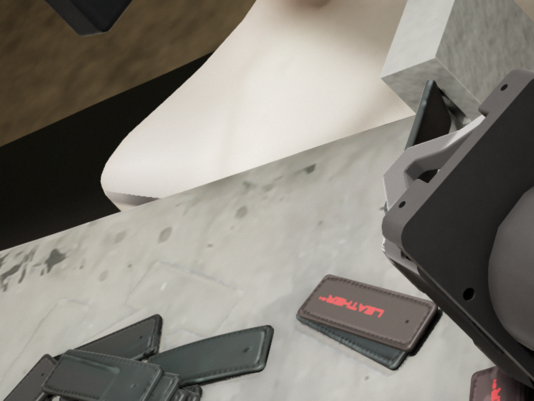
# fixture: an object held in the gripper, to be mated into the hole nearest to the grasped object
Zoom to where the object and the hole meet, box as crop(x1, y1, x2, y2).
crop(394, 30, 534, 170)
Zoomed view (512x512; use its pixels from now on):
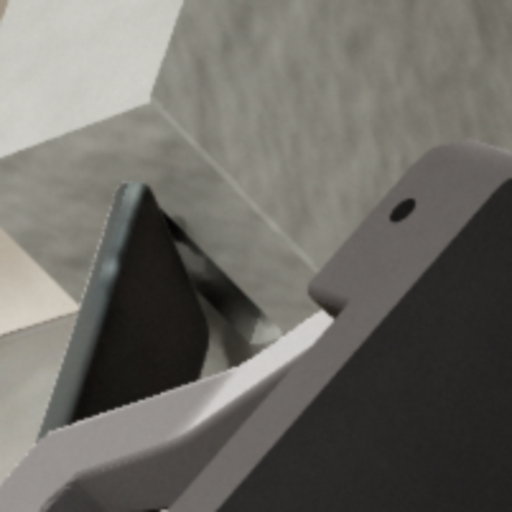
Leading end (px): (168, 252)
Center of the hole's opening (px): (198, 269)
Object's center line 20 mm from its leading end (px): (121, 394)
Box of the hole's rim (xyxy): [116, 195, 281, 342]
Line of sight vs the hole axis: 51°
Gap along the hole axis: 2.8 mm
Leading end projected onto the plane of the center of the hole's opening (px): (175, 231)
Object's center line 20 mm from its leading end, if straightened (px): (116, 404)

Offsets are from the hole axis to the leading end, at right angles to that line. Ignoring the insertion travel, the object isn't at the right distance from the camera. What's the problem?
It's too close to the camera.

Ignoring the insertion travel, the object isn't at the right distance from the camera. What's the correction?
Move it farther from the camera.

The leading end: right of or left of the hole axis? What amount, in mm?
Left, 3.4 mm

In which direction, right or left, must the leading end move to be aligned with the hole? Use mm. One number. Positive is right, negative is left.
3.4

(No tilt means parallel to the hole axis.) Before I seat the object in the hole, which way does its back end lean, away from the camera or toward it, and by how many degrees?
Toward the camera, by 5 degrees.

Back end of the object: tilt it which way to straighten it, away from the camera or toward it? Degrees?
Away from the camera, 5°

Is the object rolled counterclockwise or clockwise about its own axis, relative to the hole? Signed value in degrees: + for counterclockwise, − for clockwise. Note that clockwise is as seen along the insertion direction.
-19
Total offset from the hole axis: 5.7 mm
